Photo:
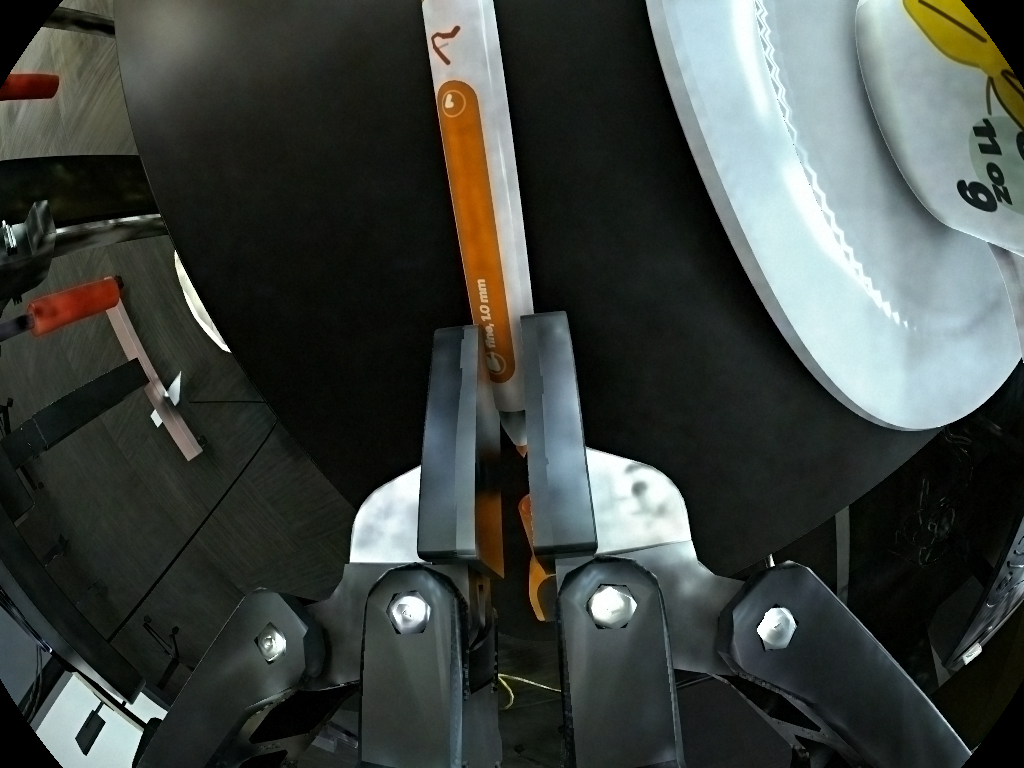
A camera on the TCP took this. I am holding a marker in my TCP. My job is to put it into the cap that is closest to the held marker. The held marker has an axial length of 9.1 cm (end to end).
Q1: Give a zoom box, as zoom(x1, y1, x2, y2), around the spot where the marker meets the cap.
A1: zoom(420, 320, 670, 570)
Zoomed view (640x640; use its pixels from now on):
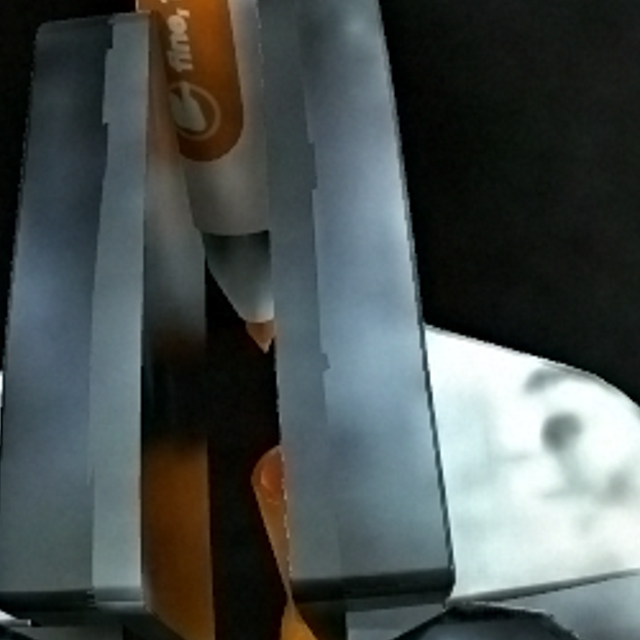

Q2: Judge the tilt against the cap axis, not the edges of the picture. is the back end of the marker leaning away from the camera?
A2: no

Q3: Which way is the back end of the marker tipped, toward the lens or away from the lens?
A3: Toward the lens

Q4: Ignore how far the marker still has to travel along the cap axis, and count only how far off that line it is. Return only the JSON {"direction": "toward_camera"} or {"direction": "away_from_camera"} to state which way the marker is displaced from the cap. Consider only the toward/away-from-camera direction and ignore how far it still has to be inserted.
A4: {"direction": "toward_camera"}

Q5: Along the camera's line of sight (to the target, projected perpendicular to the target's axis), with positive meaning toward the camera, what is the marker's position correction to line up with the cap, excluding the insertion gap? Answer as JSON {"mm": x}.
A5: {"mm": -4}

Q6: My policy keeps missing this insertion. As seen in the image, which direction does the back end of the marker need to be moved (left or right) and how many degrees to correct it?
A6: Left, 5.4 degrees

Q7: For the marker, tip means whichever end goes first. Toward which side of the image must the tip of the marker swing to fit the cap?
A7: Right

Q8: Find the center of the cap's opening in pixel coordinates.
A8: (304, 467)

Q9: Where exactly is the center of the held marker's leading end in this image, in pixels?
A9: (266, 353)

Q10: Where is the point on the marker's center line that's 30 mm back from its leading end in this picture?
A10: (217, 23)

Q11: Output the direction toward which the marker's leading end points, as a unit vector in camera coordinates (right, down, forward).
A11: [0.13, 0.84, 0.52]

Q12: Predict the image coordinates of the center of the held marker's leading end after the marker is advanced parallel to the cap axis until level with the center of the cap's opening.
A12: (306, 496)

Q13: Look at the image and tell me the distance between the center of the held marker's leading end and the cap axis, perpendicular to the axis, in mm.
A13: 4 mm
